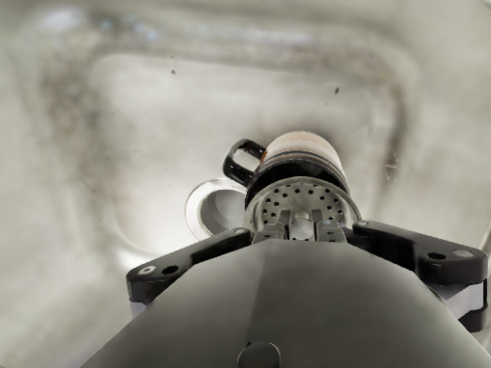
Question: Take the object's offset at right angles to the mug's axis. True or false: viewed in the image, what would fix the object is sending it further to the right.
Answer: False

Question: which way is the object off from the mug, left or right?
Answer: right

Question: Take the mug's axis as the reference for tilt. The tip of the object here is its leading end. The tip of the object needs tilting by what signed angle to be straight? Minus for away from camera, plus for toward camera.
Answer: -2°
